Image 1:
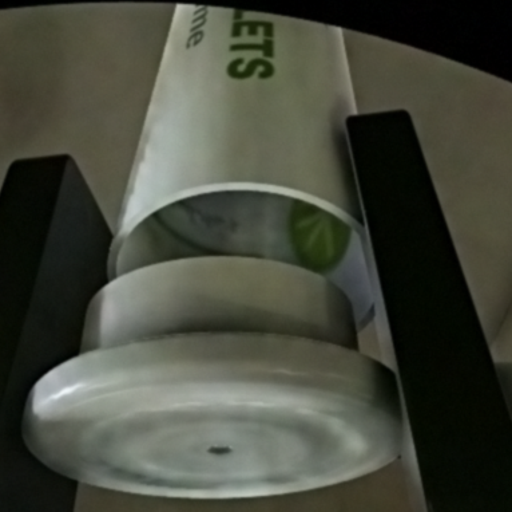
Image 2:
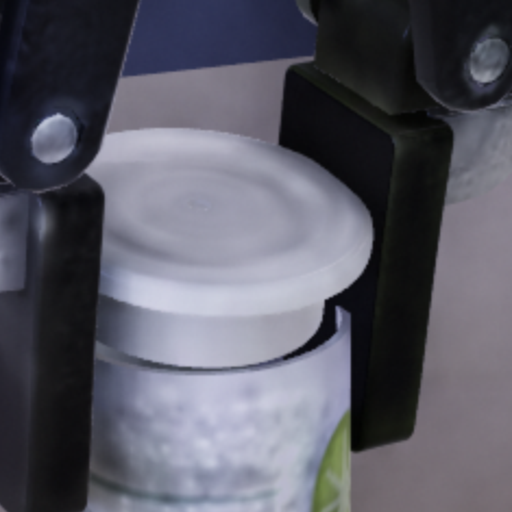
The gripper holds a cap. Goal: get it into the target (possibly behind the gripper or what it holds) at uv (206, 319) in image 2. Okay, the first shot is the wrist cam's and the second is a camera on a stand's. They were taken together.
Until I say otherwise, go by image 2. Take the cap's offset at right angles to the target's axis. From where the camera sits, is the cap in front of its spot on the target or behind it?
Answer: in front

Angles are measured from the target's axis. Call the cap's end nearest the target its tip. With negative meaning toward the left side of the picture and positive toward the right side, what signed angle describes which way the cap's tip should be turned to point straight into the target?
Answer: +7°

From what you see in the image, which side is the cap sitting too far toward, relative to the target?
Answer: The left

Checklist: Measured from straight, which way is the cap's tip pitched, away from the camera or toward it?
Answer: The tip is pitched 8° away from the camera.

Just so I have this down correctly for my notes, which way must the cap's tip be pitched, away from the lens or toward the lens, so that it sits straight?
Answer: Toward
